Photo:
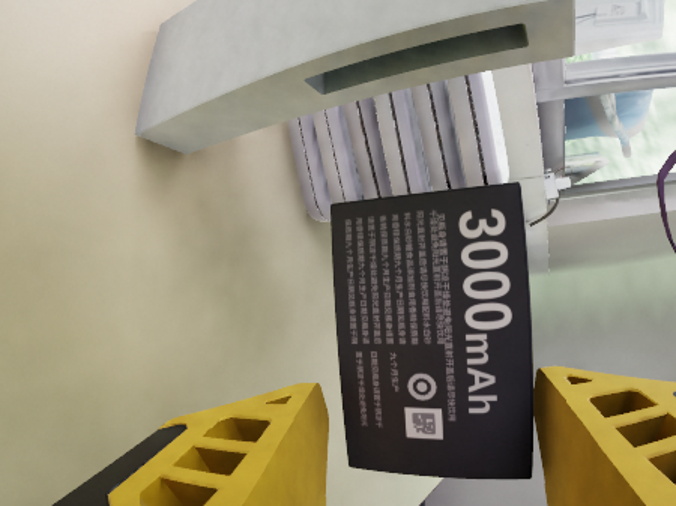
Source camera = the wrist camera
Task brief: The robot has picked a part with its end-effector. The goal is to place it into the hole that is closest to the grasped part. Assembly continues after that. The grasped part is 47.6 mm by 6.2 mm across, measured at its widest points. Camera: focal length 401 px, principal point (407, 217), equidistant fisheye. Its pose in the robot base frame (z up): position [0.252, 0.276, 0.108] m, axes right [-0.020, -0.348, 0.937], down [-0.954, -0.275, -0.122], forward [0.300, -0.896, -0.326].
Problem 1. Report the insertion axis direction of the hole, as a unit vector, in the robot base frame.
[0.99, 0.11, 0.00]
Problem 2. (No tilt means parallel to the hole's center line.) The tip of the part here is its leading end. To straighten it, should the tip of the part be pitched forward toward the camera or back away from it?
The tip should be pitched back away from the camera.
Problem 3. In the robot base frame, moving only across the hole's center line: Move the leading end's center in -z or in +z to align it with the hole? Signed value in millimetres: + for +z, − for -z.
6
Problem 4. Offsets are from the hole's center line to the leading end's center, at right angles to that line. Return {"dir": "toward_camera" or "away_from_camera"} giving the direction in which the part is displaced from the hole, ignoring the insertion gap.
{"dir": "away_from_camera"}
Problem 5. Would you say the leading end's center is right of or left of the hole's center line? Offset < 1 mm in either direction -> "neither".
neither
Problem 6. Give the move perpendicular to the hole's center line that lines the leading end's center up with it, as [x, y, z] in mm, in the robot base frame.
[-2.2, 19.9, 6.0]
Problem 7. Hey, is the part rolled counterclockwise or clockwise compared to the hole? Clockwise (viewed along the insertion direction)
Clockwise
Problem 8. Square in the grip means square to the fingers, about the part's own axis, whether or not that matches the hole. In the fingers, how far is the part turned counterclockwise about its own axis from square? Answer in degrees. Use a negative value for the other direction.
15.7
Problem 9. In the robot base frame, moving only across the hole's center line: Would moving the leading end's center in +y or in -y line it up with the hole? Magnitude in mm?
+y, 20 mm
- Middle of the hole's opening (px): (411, 59)
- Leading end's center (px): (422, 194)
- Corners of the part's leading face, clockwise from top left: (329, 203), (520, 180), (521, 185), (340, 206)
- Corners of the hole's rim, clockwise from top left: (302, 79), (525, 22), (529, 46), (322, 95)
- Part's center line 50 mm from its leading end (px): (434, 398)
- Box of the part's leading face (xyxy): [329, 180, 521, 206]
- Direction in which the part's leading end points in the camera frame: [-0.06, -0.99, 0.14]
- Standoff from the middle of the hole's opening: 25 mm
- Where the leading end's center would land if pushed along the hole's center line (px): (415, 103)
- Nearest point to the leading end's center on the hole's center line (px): (419, 166)
